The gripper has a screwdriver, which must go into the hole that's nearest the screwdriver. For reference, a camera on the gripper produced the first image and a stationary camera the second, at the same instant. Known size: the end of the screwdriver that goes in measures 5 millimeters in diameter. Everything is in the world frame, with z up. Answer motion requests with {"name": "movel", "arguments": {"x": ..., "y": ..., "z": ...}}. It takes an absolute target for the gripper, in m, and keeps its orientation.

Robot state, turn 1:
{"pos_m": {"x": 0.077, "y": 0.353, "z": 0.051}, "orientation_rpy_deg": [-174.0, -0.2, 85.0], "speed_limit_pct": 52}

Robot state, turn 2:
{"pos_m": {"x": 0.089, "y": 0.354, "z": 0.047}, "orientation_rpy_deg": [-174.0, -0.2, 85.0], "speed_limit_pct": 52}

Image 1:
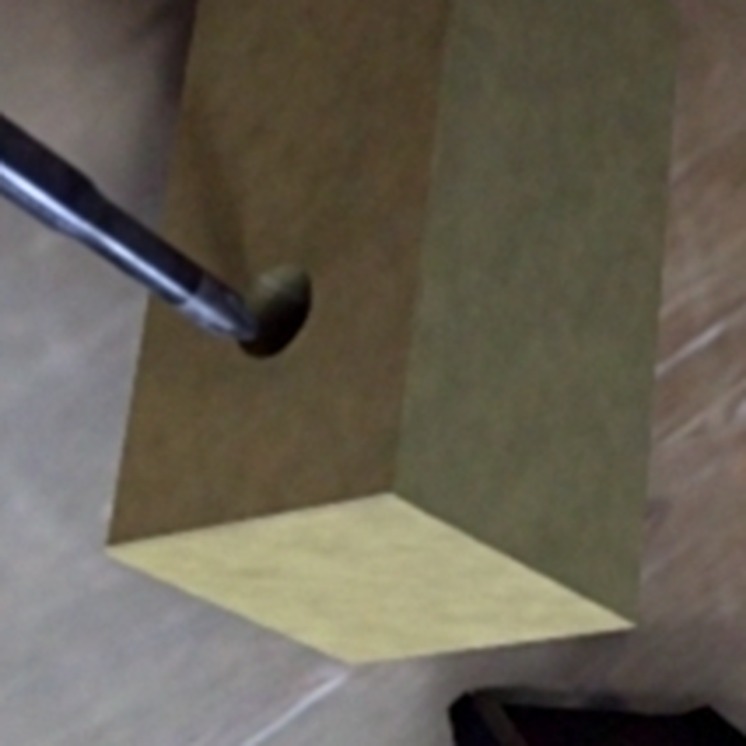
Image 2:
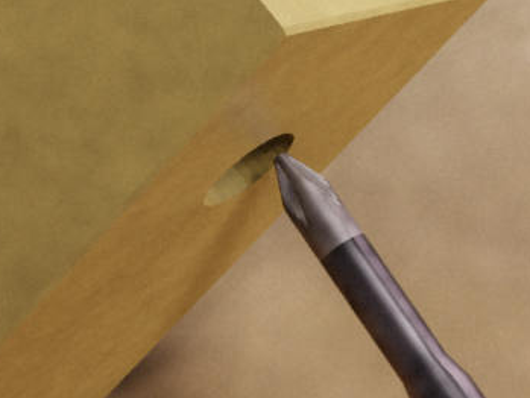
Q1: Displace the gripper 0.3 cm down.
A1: {"name": "movel", "arguments": {"x": 0.089, "y": 0.354, "z": 0.044}}
